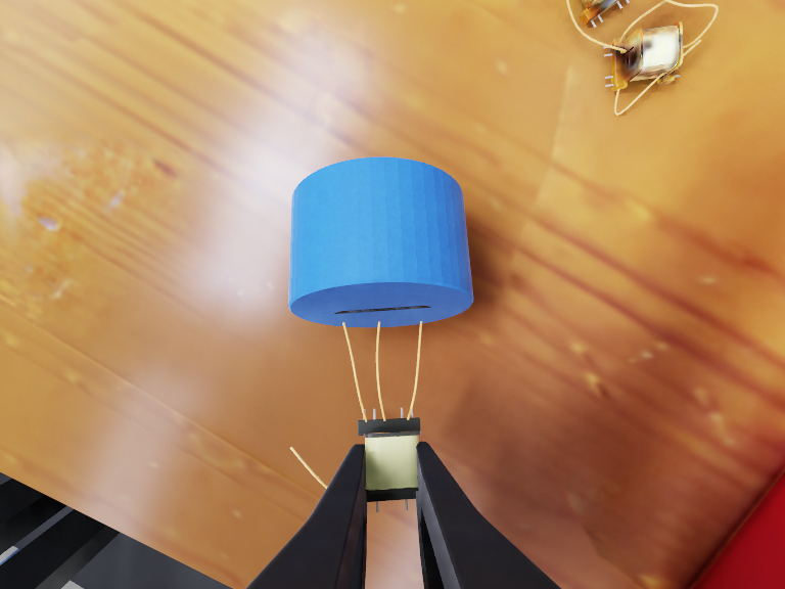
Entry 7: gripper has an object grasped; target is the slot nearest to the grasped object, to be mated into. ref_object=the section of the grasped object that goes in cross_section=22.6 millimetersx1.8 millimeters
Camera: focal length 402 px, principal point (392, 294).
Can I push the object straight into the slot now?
No. Roll the object 12.6 degrees anticlockwise, as seen from its rear end. Then guide it straight in.

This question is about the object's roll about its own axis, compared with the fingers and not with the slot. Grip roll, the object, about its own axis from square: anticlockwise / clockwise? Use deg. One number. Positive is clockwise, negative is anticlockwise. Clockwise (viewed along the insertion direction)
5.3

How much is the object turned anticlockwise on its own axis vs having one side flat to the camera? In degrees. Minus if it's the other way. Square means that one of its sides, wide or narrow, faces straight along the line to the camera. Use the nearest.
-5.5

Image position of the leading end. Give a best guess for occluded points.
(382, 321)

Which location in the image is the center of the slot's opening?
(381, 309)

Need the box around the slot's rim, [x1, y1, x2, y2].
[342, 306, 423, 312]

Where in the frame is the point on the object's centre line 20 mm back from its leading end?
(385, 394)

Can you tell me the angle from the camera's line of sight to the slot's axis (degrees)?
76.0

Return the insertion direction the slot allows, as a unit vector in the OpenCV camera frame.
[-0.04, -0.96, 0.28]

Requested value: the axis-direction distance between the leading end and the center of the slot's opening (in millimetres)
3.6

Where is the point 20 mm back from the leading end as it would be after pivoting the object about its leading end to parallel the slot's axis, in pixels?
(385, 394)

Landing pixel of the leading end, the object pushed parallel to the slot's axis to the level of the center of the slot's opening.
(382, 309)
